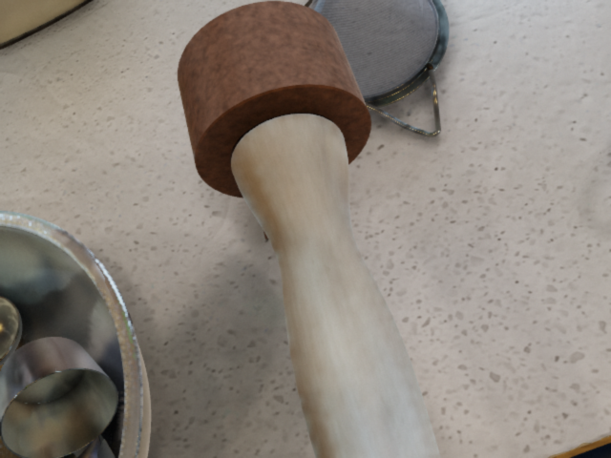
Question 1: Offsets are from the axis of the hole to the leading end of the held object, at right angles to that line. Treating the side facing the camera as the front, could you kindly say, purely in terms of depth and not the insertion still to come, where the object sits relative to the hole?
In front of it
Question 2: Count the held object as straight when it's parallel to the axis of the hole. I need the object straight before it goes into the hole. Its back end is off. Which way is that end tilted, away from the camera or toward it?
Toward the camera.
